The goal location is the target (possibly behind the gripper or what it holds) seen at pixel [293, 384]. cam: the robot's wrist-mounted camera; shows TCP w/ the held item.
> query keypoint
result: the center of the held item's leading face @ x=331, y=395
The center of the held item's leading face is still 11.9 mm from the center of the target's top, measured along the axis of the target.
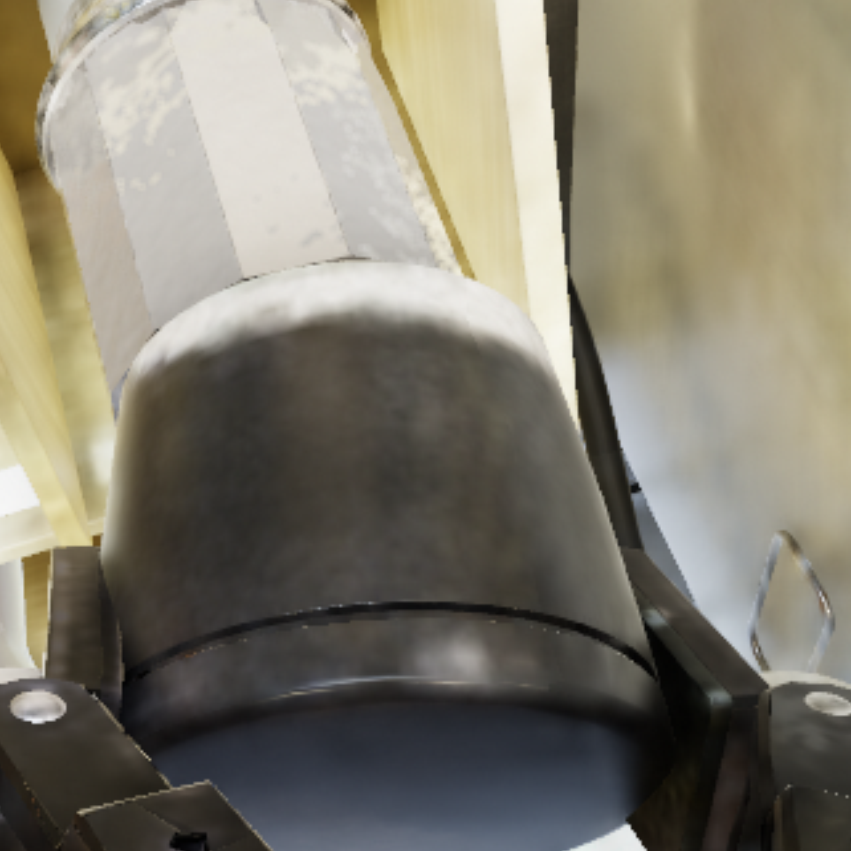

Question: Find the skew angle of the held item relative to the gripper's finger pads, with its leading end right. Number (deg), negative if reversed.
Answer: 1
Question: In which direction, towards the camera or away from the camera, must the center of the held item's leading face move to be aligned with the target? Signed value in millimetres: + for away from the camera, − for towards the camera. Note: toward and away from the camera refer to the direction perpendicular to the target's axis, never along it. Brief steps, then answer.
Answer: Leading end at x=331, y=395, target at x=293, y=384
Gap along the axis ≈ 11.9 mm
Pushed straight on, it lands at x=305, y=317
Its miss has a component of 58.8 px towards the camera
Scale that way ≈ 4.43 px/mm
Offset = 58.8 / 4.43 = 13.3 mm
Answer: 13.3
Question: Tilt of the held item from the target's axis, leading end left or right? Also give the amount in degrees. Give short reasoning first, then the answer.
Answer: Leading end at x=331, y=395
50 mm back along its center line: x=366, y=796
If it were straight, that would be at x=460, y=787
The difference has a component of 91.9 px left
At about 9.88 px/mm, that's 91.9 / 9.88 = 9.3 mm
Its rear end leans asin(9.3 / 50) = 11° that way, so its leading end points right
Answer: 11° right
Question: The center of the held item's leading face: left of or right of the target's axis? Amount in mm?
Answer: 4.0 mm right
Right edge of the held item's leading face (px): x=550, y=357
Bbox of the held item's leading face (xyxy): [121, 256, 548, 502]
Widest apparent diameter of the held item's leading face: 430 px
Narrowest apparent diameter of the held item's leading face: 243 px
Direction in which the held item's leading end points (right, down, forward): [0.01, -0.87, 0.48]
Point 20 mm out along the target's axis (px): x=334, y=512
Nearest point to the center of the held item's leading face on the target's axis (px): x=317, y=458
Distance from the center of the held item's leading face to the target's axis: 13.9 mm
